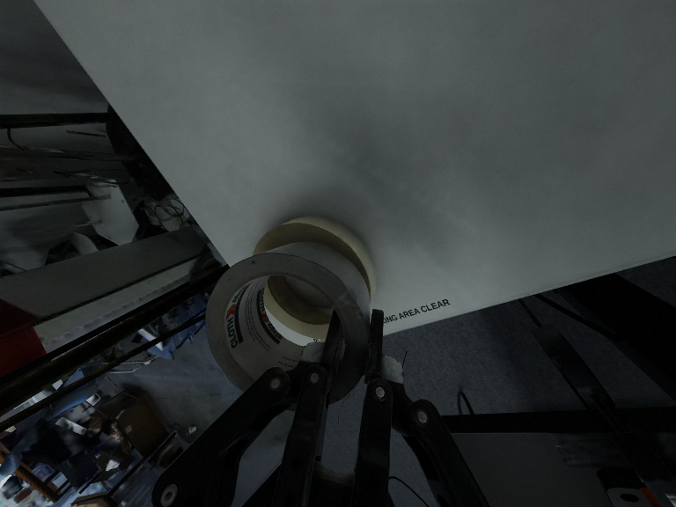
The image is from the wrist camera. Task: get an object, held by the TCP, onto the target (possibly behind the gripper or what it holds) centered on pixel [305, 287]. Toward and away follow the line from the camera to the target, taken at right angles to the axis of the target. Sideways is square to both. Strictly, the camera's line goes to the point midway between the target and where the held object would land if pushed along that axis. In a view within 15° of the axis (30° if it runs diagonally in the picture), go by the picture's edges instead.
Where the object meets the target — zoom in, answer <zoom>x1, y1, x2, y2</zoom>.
<zoom>160, 140, 450, 430</zoom>
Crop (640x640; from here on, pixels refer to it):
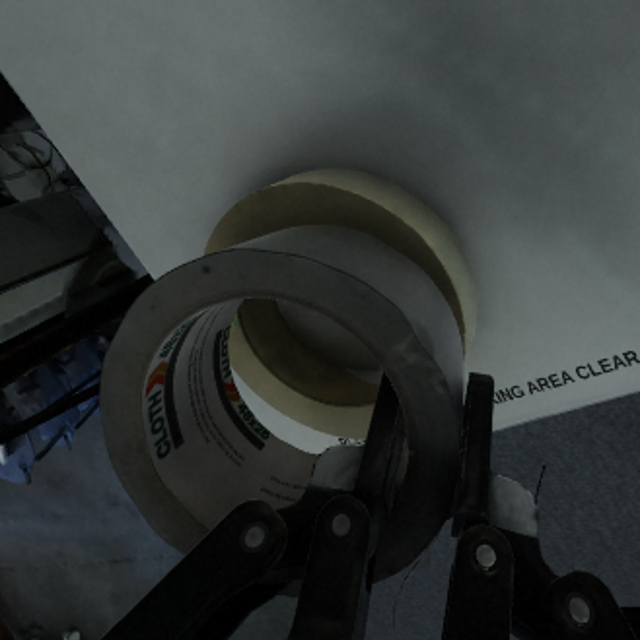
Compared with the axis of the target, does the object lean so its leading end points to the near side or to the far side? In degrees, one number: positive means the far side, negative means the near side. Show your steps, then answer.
Leading end at (324, 361)
50 mm back along its center line: (267, 436)
If it were straight, that would be at (245, 464)
The difference has a component of 29.5 px to the near side
At about 2.34 px/mm, that's 29.5 / 2.34 = 12.6 mm
Its rear end leans asin(12.6 / 50) = 15° that way, so its leading end points to the far side
Answer: 15
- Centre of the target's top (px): (321, 325)
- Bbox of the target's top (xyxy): [199, 183, 465, 441]
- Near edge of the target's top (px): (404, 221)
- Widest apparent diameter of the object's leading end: 275 px
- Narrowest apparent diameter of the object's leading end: 249 px
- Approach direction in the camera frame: [0.31, -0.36, 0.88]
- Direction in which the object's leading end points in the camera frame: [0.16, -0.17, 0.97]
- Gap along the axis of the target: 16.2 mm
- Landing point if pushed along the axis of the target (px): (342, 338)
